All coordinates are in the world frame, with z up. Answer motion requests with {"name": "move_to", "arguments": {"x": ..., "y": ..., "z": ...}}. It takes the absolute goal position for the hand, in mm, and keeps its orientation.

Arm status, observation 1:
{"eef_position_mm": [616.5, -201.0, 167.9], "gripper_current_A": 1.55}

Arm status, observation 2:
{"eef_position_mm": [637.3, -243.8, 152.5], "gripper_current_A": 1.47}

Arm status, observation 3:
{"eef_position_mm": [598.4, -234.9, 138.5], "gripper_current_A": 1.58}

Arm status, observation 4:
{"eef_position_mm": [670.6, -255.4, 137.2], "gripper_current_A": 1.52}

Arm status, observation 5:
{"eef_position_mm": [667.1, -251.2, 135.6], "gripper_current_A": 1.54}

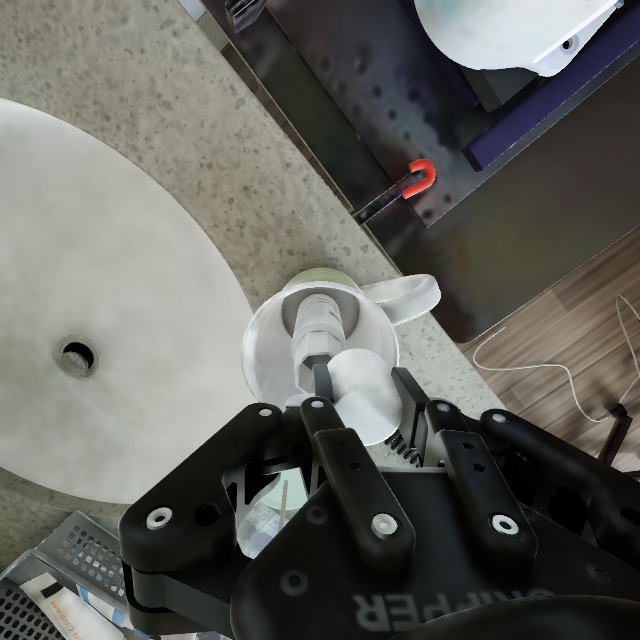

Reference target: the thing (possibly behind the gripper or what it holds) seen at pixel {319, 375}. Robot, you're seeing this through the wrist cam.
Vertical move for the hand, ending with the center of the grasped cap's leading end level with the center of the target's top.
{"name": "move_to", "arguments": {"x": 667.1, "y": -251.2, "z": 131.2}}

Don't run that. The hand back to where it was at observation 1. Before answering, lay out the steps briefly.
Now at [667.1, -251.2, 135.6]
Move by [-50.6, 50.2, 32.3]
x: 667.1 - 50.6 = 616.5
y: -251.2 + 50.2 = -201.0
z: 135.6 + 32.3 = 167.9
So: {"name": "move_to", "arguments": {"x": 616.5, "y": -201.0, "z": 167.9}}
